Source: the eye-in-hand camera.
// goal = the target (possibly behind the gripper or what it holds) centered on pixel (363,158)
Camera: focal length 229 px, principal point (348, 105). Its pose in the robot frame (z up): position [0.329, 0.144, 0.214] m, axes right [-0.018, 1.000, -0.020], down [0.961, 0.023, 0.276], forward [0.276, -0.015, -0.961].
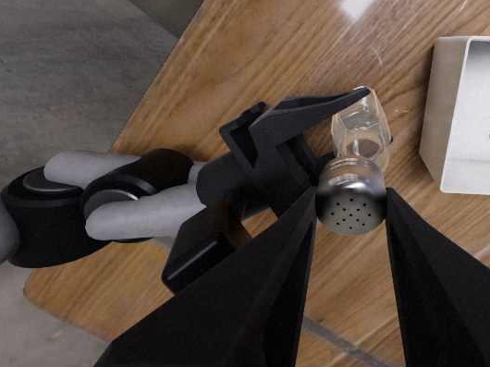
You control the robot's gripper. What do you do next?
Swing the gripped cap's tail end 6° nearer to the camera, pivoting on its leading end. Move the gripped cap 6.8 mm to the right and 4.5 mm nearer to the camera. Then push it straight on.
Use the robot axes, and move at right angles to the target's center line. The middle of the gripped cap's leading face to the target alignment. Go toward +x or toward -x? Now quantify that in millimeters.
4.9 mm -x
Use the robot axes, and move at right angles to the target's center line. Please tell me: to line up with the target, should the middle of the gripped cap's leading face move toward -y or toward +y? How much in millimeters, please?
6.5 mm +y
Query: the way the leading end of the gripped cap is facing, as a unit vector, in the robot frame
[-0.10, 0.00, -0.99]
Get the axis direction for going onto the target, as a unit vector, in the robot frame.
[0.00, 0.00, -1.00]
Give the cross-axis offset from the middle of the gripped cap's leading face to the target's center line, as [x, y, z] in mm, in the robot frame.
[-4.9, 6.5, 0.0]
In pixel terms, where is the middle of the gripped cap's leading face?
(351, 181)
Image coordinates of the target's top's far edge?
(363, 181)
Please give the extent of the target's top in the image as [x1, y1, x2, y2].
[337, 135, 389, 180]
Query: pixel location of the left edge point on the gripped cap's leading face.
(319, 182)
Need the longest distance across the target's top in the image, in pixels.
52
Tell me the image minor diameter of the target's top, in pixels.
46
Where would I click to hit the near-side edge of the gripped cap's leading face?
(350, 154)
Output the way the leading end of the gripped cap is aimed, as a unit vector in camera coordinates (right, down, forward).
[0.02, -0.37, 0.93]
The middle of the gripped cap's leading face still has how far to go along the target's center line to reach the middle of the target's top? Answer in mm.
15.5 mm
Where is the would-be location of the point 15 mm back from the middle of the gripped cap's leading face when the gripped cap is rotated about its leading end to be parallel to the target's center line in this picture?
(351, 201)
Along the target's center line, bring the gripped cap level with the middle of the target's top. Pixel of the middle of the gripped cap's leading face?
(351, 165)
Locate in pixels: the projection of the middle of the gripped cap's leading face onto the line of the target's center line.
(364, 173)
